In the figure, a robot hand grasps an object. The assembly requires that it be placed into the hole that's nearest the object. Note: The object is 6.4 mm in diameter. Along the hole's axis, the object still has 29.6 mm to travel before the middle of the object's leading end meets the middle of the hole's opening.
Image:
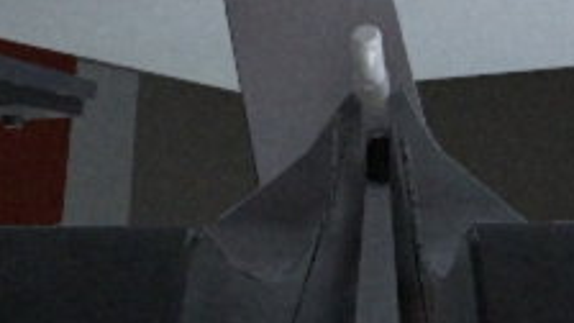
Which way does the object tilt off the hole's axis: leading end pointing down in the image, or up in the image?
down

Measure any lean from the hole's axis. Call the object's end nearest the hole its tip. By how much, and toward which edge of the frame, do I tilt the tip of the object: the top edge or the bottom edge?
27.7° toward the top edge

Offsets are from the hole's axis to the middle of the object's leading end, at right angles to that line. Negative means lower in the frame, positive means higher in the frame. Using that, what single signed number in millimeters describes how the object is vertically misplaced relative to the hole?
+8 mm

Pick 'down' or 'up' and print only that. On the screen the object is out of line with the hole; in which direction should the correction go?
down

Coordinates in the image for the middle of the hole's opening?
(381, 157)

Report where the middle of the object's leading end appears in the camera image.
(374, 106)

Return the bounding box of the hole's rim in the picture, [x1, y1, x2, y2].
[356, 131, 406, 184]

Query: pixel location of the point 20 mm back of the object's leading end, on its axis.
(366, 40)

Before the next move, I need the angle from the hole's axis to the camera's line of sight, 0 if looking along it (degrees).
3.3°

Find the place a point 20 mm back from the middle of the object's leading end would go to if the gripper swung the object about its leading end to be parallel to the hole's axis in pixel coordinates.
(371, 92)

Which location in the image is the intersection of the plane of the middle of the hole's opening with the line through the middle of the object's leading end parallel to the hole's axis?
(377, 122)

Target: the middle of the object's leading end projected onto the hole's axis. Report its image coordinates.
(379, 149)
